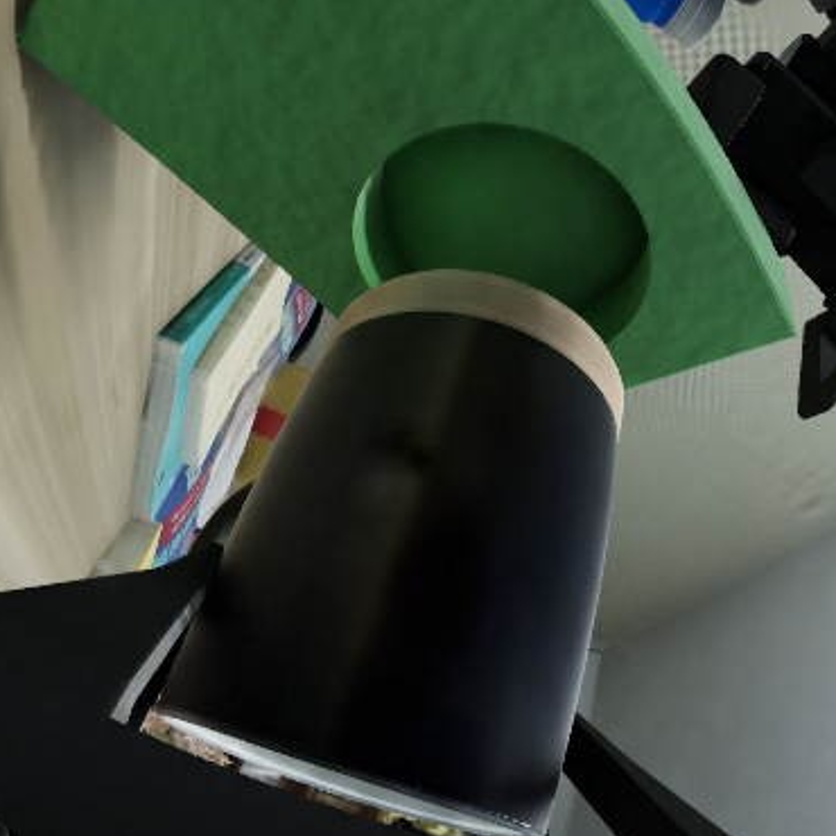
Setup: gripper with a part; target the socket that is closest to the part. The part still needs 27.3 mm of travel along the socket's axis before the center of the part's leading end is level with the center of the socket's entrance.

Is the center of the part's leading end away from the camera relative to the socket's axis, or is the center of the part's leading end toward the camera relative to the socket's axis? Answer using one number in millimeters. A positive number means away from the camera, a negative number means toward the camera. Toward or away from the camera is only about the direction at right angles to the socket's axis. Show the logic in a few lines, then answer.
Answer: Leading end at [474, 380], socket at [497, 259]
Gap along the axis ≈ 27.3 mm
Pushed straight in, it lands at [494, 313]
Its miss has a component of 51.8 px away from the camera
Scale that way ≈ 2.75 px/mm
Offset = 51.8 / 2.75 = 18.8 mm
Answer: 18.8
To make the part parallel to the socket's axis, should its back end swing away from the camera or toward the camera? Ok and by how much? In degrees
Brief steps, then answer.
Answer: If it were straight, the part would be seen about 48° from end-on
It's seen about 50° from end-on
Its back end leans 50 - 48 = 2° away from the camera, so its leading end points toward the camera
Answer: toward, 2°
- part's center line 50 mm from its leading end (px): [422, 547]
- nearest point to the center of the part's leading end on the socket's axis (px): [476, 325]
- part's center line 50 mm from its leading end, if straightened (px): [422, 544]
